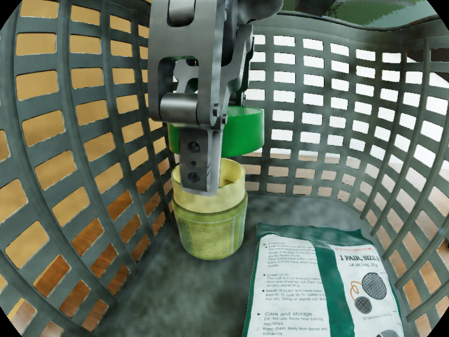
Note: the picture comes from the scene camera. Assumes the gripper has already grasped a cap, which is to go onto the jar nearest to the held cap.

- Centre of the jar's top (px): (208, 170)
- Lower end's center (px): (216, 141)
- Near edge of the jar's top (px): (207, 189)
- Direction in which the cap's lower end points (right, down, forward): [0.04, 0.91, 0.42]
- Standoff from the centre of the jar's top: 27.4 mm
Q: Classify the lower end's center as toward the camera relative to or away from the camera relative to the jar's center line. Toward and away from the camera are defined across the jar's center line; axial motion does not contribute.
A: Toward
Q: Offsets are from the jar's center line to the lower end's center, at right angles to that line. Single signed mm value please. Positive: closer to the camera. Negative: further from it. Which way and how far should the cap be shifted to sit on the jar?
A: -9.2
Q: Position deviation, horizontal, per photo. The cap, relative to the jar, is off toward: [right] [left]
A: Right
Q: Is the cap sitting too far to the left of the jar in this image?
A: No
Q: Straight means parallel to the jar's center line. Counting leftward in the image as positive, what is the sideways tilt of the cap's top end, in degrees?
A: 1.6°
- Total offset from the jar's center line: 11.8 mm
